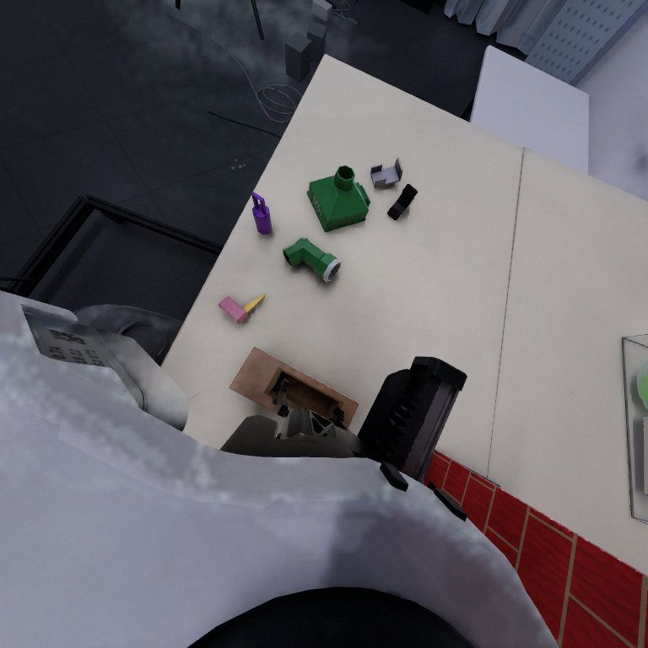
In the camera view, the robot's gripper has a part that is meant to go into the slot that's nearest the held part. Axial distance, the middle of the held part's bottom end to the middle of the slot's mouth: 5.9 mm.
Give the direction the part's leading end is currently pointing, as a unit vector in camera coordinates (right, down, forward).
[-0.24, 0.05, 0.97]
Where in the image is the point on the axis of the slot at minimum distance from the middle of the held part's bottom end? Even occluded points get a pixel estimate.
(305, 398)
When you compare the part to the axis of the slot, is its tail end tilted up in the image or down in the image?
Down
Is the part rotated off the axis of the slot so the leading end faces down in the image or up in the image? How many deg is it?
Up, 8°
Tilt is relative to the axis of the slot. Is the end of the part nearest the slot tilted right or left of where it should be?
left
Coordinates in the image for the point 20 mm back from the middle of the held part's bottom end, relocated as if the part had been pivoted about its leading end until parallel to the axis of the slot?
(308, 406)
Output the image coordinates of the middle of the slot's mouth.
(304, 397)
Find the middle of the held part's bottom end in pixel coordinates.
(307, 402)
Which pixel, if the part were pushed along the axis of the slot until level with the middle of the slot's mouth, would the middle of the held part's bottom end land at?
(306, 401)
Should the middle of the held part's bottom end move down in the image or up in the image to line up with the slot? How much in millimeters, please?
Up, 3.0 mm
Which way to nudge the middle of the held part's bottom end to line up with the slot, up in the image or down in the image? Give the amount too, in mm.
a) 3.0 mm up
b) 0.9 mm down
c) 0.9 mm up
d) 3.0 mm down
a
